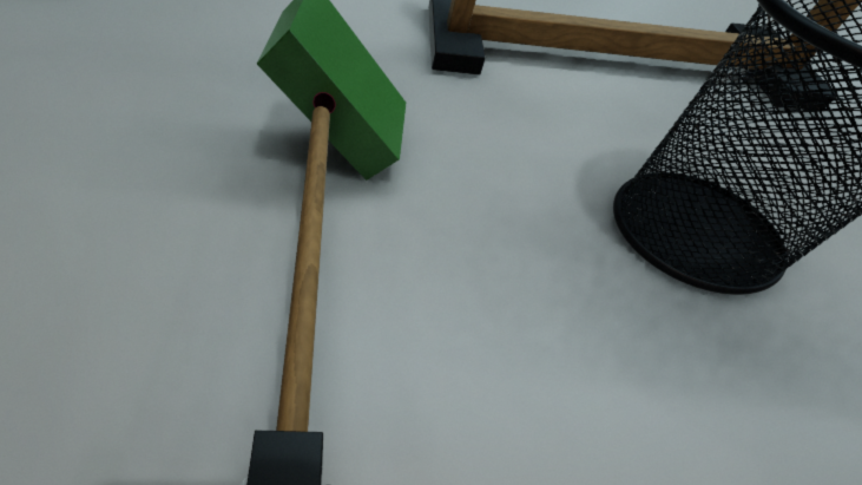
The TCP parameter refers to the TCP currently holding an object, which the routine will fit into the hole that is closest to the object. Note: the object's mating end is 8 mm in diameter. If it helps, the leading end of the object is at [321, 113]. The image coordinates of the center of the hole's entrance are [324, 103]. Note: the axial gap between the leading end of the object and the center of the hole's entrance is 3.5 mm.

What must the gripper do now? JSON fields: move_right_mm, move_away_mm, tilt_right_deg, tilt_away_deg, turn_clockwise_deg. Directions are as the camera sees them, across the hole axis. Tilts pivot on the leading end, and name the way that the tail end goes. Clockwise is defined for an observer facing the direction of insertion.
{"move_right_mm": 0.0, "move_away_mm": -2.9, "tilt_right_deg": -6, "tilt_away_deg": 5, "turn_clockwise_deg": 0}
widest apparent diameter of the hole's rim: 22 px
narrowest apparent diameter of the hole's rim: 19 px
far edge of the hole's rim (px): [321, 112]
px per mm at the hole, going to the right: 2.3
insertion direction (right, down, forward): [0.13, -0.83, 0.55]
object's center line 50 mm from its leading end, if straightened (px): [299, 184]
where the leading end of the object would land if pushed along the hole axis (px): [322, 109]
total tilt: 8 degrees
